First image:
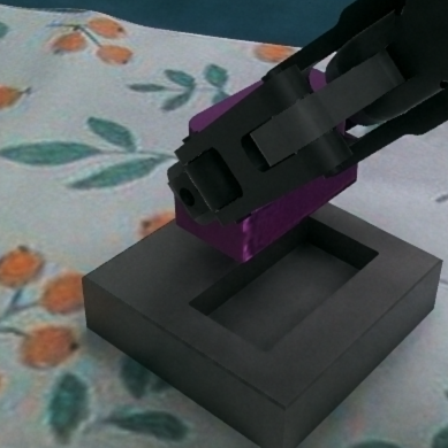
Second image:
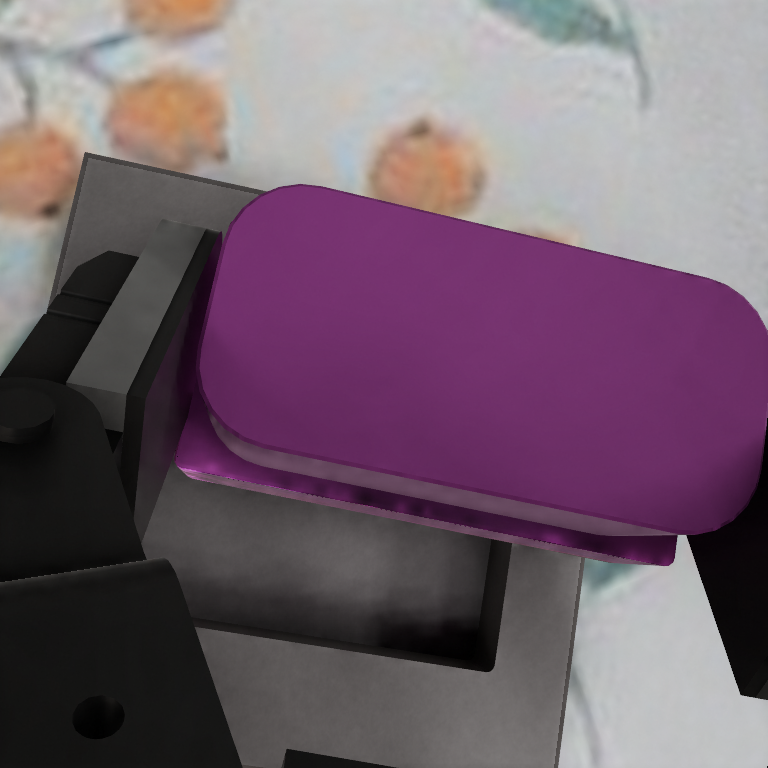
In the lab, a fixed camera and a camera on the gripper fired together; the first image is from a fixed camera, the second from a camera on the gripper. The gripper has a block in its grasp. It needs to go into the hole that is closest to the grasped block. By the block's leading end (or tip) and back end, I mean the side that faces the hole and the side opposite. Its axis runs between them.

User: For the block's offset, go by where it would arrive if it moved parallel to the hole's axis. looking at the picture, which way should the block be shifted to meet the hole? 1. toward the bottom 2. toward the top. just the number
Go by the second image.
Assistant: 1
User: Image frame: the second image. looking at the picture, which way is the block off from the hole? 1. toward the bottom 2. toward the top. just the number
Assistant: 2
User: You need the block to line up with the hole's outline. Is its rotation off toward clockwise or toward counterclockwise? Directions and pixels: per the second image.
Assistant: It's off toward clockwise.
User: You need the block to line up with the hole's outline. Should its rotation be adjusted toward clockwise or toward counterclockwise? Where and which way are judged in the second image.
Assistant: It should be adjusted toward counterclockwise.
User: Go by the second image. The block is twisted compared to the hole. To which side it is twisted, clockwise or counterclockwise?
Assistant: Clockwise
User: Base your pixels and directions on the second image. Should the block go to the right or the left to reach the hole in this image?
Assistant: The left
